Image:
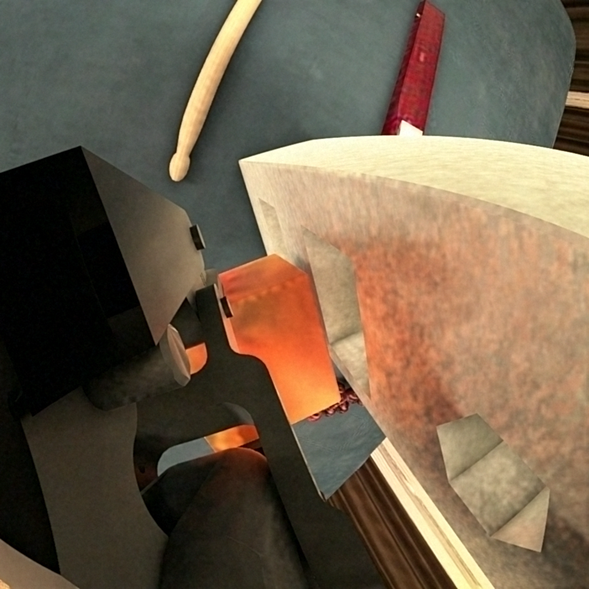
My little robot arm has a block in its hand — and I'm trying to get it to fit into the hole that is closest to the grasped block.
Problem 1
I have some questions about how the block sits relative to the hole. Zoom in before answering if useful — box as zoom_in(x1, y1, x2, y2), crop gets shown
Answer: zoom_in(210, 190, 490, 470)
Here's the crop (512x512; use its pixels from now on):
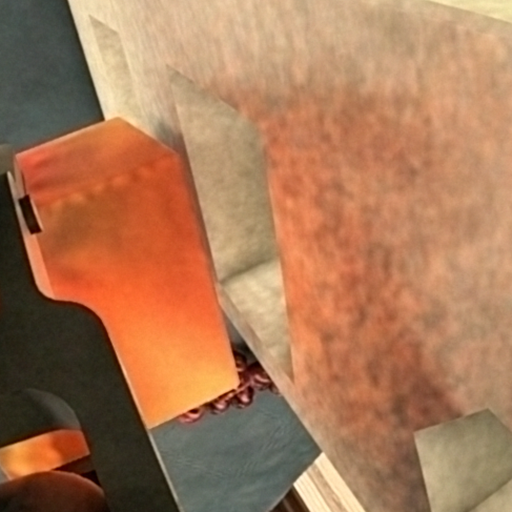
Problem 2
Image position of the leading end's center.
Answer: [181, 248]
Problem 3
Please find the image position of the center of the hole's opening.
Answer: [233, 227]
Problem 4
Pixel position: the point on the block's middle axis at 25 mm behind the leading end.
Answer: [79, 294]
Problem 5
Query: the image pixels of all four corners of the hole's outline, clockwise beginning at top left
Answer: [164, 62], [258, 125], [295, 387], [218, 282]
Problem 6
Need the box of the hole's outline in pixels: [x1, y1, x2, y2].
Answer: [164, 62, 295, 387]
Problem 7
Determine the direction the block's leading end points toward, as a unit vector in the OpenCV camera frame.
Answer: [0.90, -0.38, 0.24]
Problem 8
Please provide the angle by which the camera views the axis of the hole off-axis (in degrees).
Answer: 74.7 degrees
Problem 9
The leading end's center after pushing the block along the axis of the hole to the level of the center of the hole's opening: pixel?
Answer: [217, 233]
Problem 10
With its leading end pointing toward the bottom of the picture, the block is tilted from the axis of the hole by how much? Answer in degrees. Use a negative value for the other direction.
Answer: -1.6
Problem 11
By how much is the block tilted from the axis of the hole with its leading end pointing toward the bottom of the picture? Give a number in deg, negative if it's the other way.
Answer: -1.6
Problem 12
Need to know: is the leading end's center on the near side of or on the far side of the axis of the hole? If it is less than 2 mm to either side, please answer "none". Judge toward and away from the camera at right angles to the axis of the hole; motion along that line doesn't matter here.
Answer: far side
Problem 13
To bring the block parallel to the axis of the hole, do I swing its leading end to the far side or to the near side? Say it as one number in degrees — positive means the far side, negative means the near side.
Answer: -4.5
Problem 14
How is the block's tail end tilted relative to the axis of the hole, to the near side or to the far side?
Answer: near side
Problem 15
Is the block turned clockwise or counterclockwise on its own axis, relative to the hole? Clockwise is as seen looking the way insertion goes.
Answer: counterclockwise
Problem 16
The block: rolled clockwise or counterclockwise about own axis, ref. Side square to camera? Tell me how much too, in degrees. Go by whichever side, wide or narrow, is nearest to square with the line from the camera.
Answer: clockwise, 31.2 degrees
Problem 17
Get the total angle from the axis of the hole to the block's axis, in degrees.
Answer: 4.8 degrees
